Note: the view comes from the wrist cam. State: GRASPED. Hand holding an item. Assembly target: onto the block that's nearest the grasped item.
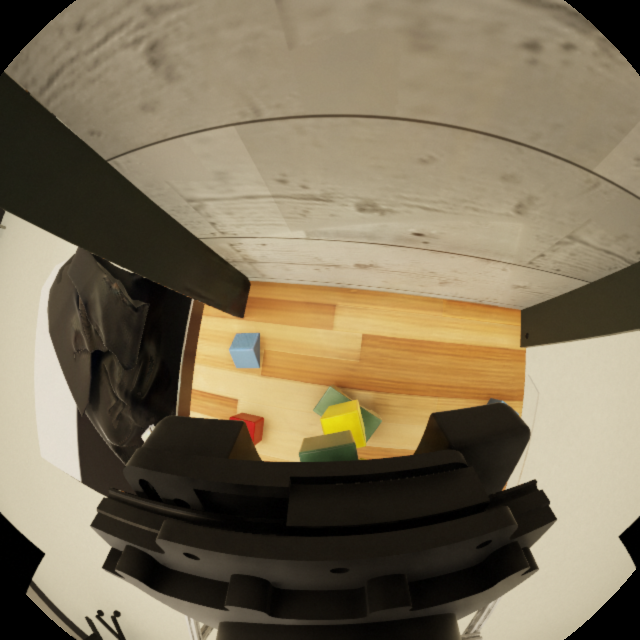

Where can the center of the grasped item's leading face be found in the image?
(331, 455)
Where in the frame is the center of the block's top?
(343, 432)
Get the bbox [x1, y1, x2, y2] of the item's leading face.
[302, 429, 358, 480]
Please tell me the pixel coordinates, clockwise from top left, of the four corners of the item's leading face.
(302, 437), (350, 429), (358, 471), (312, 480)
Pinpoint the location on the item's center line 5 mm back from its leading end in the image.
(331, 458)
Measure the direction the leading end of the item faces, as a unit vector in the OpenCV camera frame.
[0.02, 0.16, 0.99]
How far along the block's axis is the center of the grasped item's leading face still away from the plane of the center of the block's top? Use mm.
Unclear when looking along the axis: about 17 to 38 mm. A look from the side would help.
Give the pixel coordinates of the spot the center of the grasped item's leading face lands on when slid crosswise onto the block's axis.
(339, 447)
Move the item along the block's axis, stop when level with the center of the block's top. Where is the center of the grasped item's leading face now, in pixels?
(335, 440)
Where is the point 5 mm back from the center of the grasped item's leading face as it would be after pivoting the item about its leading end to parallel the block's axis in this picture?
(330, 458)
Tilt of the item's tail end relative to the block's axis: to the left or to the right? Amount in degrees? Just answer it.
Right, 6 degrees
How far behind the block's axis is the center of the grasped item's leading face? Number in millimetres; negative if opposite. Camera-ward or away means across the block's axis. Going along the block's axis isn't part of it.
6.8
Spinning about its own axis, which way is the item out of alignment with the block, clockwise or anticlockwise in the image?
It's out clockwise.
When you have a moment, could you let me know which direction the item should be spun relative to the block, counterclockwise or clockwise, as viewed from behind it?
Counterclockwise
